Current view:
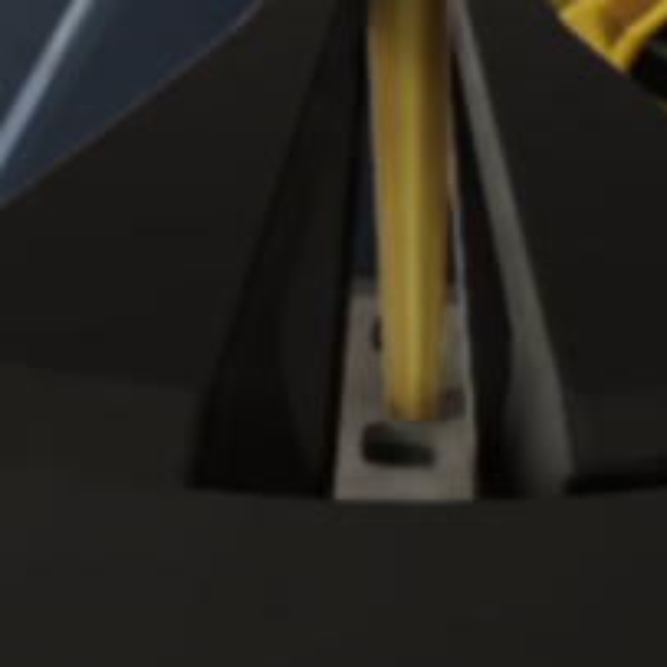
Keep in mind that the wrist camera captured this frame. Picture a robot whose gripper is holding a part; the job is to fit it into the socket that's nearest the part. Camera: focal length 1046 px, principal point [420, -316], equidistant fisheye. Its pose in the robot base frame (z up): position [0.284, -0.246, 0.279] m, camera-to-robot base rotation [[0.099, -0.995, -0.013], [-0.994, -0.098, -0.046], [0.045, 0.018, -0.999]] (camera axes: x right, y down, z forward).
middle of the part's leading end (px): [411, 409]
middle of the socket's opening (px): [401, 444]
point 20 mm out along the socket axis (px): [412, 402]
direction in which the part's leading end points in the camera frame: [0.00, 0.90, 0.44]
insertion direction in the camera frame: [-0.11, 0.91, 0.41]
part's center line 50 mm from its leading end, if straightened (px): [443, 279]
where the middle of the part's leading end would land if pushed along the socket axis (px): [410, 414]

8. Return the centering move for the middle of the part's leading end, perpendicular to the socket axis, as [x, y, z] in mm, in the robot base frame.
[-2.8, 1.7, 6.5]

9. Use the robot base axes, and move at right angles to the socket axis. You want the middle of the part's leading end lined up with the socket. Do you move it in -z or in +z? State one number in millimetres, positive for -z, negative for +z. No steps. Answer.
-7

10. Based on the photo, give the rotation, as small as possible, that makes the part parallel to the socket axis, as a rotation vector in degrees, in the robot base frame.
[2, 2, -6]

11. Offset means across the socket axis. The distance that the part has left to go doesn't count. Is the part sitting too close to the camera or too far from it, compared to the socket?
Too far

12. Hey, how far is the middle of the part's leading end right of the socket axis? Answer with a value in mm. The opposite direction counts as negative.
0

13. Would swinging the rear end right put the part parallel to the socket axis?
yes

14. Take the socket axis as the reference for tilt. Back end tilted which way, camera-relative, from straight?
Toward the camera.

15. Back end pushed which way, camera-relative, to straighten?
Away from the camera.
